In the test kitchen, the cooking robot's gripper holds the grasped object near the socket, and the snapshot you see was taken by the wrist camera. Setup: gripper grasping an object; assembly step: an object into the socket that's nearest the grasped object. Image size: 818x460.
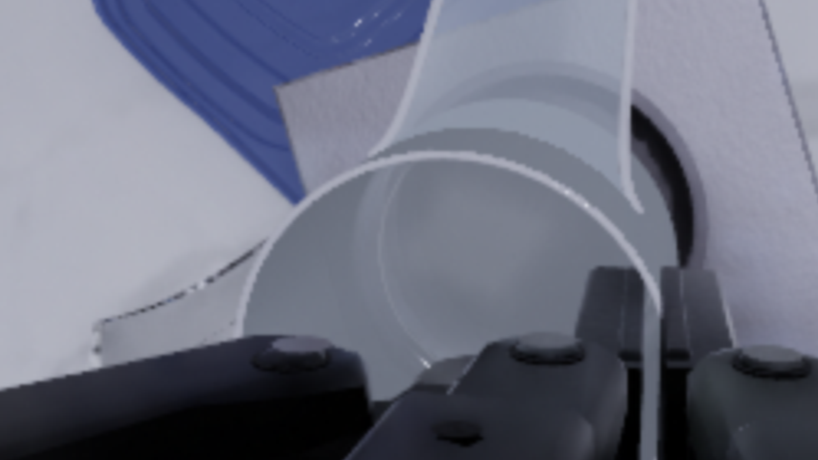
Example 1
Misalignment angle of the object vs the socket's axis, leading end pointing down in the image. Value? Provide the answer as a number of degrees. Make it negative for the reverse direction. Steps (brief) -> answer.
Leading end at (513, 256)
30 mm back along its center line: (477, 322)
If it were straight, that would be at (475, 297)
The difference has a component of 25.0 px down in the image
At about 8.45 px/mm, that's 25.0 / 8.45 = 3.0 mm
Its back end leans asin(3.0 / 30) = 6° that way, so its leading end points up in the image
Final answer: -6
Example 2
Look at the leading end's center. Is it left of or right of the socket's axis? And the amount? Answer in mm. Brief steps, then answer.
Leading end at (513, 256), socket at (541, 223)
Gap along the axis ≈ 22.0 mm
Pushed straight in, it lands at (534, 233)
Its miss has a component of 7.2 px left
Scale that way ≈ 6.37 px/mm
Offset = 7.2 / 6.37 = 1.1 mm
Final answer: Left, 1.1 mm
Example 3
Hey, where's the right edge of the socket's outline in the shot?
(694, 227)
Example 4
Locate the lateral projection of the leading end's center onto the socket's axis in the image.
(521, 245)
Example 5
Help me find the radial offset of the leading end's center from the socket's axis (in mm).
2.0 mm
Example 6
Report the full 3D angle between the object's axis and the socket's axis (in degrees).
6 degrees
